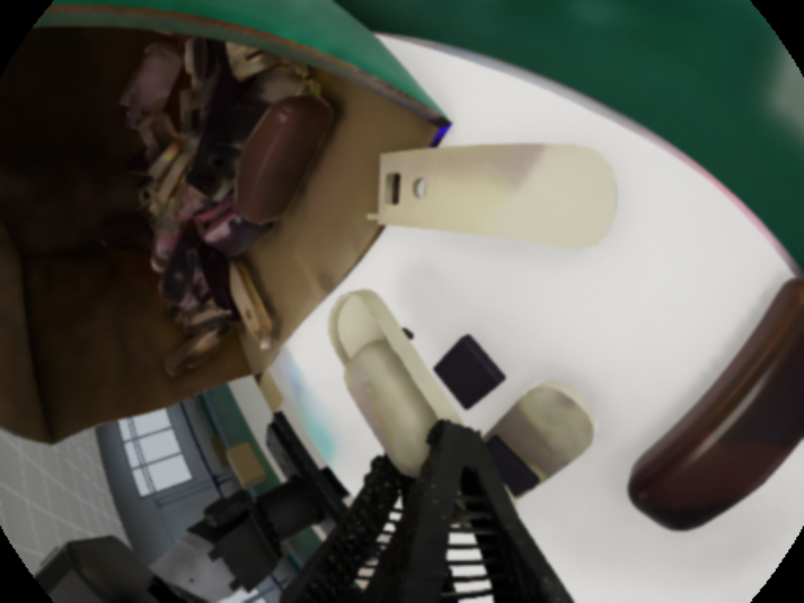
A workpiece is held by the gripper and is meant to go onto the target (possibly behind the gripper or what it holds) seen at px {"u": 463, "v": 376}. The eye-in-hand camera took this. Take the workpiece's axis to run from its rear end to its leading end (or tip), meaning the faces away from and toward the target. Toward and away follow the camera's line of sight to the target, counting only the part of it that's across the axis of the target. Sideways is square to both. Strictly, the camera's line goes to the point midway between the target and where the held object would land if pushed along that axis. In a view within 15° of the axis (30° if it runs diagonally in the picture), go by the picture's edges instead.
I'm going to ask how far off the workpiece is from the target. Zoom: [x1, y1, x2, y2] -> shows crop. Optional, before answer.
[240, 220, 600, 580]
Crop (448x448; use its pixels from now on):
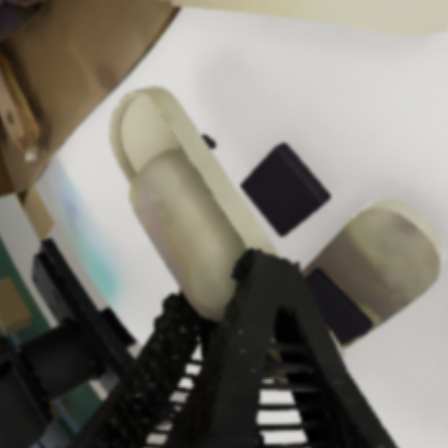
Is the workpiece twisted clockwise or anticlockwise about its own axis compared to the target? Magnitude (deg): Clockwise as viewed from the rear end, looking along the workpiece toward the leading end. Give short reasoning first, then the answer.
Across its leading end, its midline runs from (136, 101) to (318, 380)
Matched to the target, that would run from (128, 113) to (333, 377)
So it's rolled about 7° clockwise
So: 7° clockwise
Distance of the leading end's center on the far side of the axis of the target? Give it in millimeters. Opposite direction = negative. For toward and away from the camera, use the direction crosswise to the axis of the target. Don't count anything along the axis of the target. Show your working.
Leading end at (225, 245), target at (278, 194)
Gap along the axis ≈ 33.3 mm
Pushed straight on, it lands at (285, 203)
Its miss has a component of 0.6 px nearer to the camera
Scale that way ≈ 2.14 px/mm
Offset = 0.6 / 2.14 = 0.3 mm
So: -0.3
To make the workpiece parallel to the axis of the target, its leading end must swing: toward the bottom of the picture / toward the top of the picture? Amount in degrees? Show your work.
Leading end at (225, 245)
10 mm back along its center line: (202, 260)
If it were straight, that would be at (202, 259)
The difference has a component of 0.3 px toward the bottom of the picture
At about 3.5 px/mm, that's 0.3 / 3.5 = 0.1 mm
Its rear end leans asin(0.1 / 10) = 1° that way, so its leading end points toward the top of the picture
So: 1° down
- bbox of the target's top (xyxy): [237, 145, 324, 239]
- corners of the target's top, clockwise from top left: (274, 145), (324, 204), (280, 239), (237, 185)
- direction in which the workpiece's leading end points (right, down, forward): [0.68, -0.19, 0.71]
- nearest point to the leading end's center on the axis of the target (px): (217, 233)
